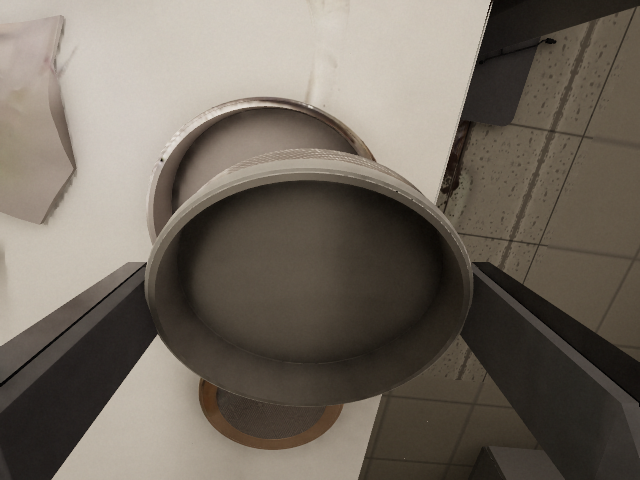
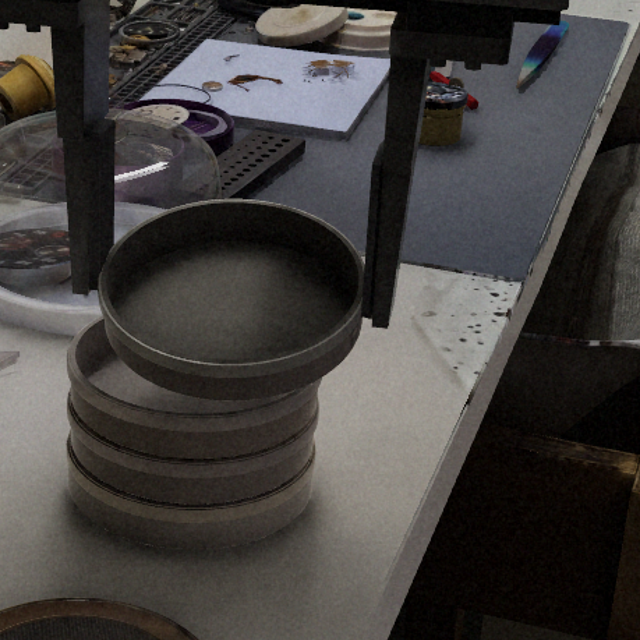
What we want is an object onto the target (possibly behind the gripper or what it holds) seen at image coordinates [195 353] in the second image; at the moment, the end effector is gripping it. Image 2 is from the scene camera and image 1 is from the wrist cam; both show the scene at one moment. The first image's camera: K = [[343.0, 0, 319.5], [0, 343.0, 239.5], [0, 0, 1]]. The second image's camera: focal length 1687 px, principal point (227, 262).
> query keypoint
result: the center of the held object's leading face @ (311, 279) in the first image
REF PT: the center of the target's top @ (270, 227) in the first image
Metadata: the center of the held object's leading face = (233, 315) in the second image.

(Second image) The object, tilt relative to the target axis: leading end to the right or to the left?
Right
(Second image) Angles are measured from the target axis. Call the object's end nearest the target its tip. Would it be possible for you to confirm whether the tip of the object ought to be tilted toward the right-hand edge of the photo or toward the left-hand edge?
It ought to be tilted toward the left-hand edge.
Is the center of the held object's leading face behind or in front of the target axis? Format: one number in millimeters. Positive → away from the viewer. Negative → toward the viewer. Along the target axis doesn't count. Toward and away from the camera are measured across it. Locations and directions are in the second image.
-9.7
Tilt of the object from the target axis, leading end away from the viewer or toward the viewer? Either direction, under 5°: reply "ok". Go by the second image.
Away
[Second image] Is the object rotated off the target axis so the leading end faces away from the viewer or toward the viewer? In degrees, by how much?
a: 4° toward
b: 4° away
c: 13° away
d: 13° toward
c
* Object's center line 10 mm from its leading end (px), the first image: (311, 308)
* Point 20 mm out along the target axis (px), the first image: (261, 256)
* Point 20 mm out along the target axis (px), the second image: (197, 286)
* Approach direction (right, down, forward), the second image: [-0.03, 0.91, 0.42]
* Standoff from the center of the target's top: 16.5 mm
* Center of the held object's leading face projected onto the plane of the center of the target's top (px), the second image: (231, 372)
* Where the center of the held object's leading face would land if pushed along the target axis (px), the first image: (310, 252)
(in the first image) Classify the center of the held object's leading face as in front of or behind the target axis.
Behind
